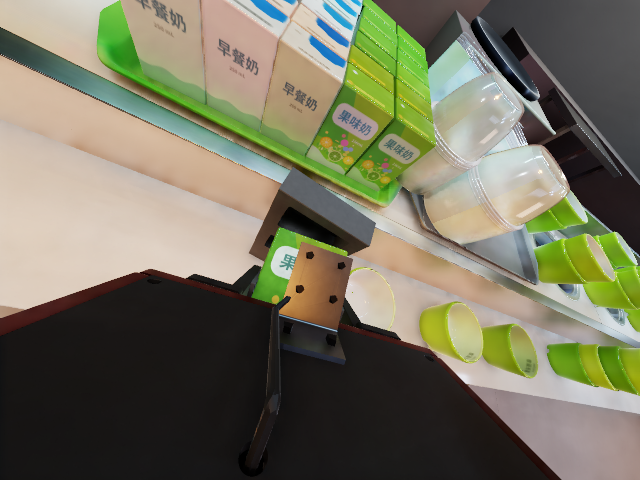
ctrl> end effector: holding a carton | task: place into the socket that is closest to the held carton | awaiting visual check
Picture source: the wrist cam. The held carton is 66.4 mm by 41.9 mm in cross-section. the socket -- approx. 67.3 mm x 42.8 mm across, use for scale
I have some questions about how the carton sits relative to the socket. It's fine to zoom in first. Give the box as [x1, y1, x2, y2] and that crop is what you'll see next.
[270, 170, 410, 310]
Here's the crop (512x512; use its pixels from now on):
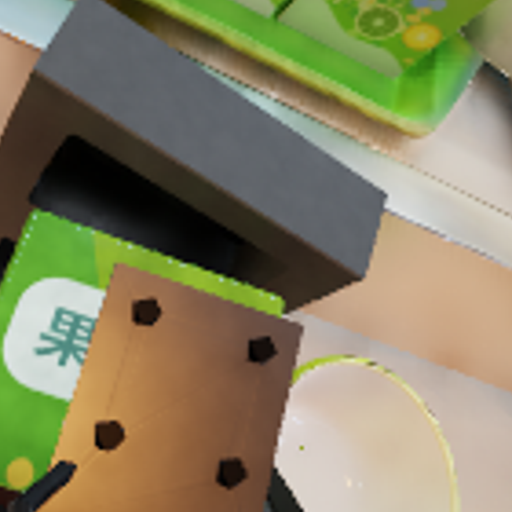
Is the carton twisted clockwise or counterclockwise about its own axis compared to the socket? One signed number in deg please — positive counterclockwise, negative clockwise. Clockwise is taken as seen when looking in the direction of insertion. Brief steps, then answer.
Across its leading end, its midline runs from (24, 243) to (255, 325)
Matched to the socket, that would run from (28, 234) to (246, 331)
So it's rolled about 10° counterclockwise
Answer: 10
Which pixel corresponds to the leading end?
(142, 285)
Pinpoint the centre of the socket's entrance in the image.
(151, 232)
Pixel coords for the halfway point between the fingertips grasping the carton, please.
(89, 452)
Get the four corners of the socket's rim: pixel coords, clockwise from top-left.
(68, 129), (293, 269), (215, 311), (24, 199)
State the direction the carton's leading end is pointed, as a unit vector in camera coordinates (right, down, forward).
[0.23, -0.84, 0.49]
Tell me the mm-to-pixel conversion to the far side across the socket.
1.8
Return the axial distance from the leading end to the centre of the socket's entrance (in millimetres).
15.9 mm
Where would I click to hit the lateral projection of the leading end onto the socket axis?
(130, 280)
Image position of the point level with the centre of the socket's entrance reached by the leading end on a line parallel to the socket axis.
(164, 237)
